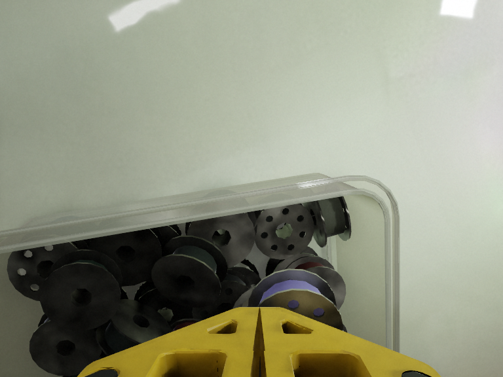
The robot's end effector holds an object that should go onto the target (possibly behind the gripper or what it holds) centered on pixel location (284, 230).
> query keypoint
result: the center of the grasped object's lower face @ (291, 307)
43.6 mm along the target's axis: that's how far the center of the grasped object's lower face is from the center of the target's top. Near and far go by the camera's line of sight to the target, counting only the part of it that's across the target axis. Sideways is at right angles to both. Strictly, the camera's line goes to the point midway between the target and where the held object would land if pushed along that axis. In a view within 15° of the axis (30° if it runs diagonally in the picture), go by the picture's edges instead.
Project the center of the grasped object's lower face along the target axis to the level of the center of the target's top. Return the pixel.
(255, 236)
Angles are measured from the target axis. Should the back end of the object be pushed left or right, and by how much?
Right, 11°
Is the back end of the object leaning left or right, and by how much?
Left, 11°
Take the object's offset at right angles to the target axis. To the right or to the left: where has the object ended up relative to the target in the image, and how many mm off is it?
To the left, 9.1 mm
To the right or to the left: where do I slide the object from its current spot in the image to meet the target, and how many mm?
To the right, 9.1 mm
